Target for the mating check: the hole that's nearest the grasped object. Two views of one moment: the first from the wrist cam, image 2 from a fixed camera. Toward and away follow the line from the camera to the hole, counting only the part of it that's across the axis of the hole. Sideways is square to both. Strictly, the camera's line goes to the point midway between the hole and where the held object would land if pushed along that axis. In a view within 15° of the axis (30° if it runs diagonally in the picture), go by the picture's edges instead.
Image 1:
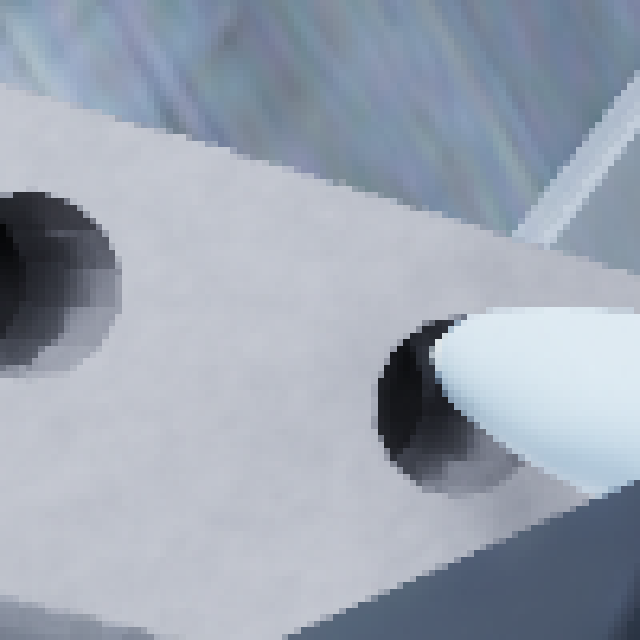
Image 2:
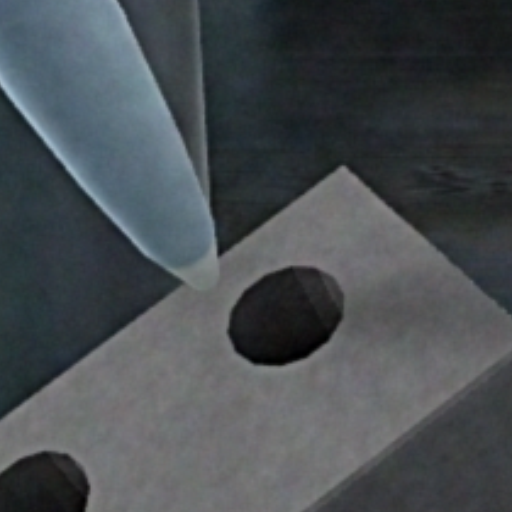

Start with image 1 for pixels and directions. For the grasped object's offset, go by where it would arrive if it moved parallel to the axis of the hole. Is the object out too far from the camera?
No
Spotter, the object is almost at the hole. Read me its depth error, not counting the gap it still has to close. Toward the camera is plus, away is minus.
+3.7 mm
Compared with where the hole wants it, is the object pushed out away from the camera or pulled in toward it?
Pulled in
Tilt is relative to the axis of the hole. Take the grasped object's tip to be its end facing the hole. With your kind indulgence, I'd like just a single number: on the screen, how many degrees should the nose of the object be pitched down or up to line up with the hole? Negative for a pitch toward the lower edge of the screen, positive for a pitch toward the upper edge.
-4°
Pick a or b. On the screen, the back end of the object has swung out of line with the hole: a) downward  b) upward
a
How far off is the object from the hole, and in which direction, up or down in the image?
3.2 mm up
